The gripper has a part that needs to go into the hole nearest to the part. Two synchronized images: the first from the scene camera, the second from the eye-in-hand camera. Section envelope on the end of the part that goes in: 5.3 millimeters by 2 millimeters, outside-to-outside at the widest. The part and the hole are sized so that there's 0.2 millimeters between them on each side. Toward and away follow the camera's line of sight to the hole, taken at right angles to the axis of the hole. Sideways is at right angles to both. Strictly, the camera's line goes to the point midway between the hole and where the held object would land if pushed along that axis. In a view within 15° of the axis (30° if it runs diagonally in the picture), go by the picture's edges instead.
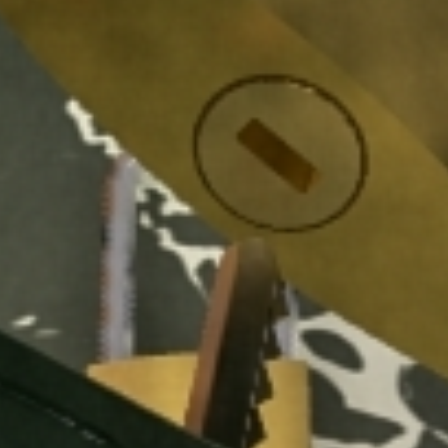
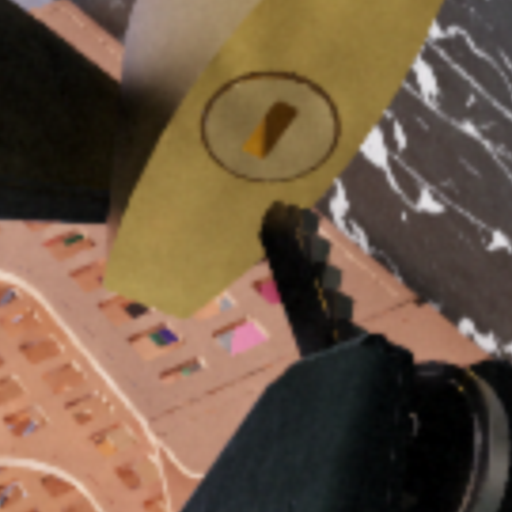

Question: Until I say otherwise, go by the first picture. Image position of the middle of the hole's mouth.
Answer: [279, 156]

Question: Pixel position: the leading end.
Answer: [256, 246]

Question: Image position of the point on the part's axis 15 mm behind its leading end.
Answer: [221, 419]

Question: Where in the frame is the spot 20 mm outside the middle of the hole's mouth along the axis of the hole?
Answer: [223, 313]

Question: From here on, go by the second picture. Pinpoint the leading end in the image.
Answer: [276, 211]

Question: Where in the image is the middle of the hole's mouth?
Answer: [270, 129]

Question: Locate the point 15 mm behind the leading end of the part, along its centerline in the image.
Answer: [321, 328]

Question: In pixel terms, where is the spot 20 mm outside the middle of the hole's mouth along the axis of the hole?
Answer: [274, 288]

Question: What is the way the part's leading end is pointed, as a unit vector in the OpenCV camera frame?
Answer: [-0.22, -0.56, 0.80]

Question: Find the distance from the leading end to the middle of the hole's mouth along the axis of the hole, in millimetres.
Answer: 11.3 mm

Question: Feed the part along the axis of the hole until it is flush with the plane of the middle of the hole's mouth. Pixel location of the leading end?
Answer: [274, 125]

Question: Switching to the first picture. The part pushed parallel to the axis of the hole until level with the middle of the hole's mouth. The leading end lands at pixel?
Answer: [285, 162]

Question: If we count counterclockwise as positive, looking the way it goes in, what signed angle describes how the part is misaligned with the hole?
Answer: -10°

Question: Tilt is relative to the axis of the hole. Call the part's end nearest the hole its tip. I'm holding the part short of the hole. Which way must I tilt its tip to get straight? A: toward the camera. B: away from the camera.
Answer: B

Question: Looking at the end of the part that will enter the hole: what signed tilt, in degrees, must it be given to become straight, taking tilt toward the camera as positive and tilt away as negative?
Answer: -11°

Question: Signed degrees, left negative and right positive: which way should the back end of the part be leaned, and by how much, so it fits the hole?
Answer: -5°

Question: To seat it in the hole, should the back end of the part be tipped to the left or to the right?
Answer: left

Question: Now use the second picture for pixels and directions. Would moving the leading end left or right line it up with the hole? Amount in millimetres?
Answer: left, 0.3 mm
